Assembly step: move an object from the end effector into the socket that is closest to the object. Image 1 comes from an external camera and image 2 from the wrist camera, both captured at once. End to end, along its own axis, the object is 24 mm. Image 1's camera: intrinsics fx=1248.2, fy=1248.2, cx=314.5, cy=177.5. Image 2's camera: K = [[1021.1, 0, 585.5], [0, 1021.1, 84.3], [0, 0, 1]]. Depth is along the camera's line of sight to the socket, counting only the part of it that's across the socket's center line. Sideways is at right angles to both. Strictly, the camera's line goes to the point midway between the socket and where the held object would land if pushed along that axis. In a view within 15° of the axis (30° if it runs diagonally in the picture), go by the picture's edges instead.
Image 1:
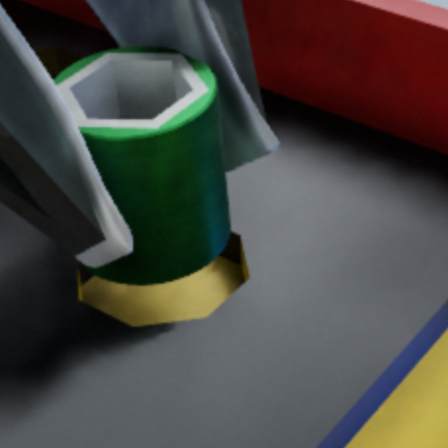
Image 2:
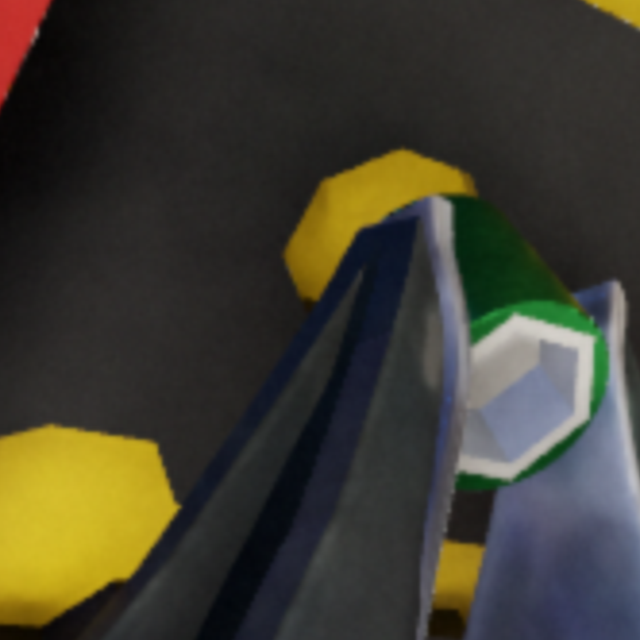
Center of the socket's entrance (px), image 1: x=162, y=266
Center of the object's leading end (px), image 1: x=152, y=234
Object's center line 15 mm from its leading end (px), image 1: x=139, y=146
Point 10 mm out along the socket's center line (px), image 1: x=156, y=211
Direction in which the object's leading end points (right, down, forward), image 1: [0.03, 0.80, 0.60]
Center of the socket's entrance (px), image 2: x=391, y=246
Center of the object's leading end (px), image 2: x=433, y=276
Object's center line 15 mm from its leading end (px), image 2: x=479, y=348
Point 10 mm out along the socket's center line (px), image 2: x=415, y=286
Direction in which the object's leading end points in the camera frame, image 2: [-0.45, -0.36, 0.82]
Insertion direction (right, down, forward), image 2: [-0.44, -0.33, 0.83]
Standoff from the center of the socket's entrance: 8.1 mm
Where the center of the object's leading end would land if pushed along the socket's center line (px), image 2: x=413, y=244
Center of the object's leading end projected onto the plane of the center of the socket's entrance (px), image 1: x=156, y=278

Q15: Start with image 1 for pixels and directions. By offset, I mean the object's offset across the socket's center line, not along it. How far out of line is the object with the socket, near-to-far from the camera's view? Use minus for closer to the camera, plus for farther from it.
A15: -2.6 mm

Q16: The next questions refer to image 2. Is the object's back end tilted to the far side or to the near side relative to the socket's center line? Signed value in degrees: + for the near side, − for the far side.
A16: -2

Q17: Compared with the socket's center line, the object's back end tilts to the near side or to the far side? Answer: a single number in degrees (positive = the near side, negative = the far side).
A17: -2
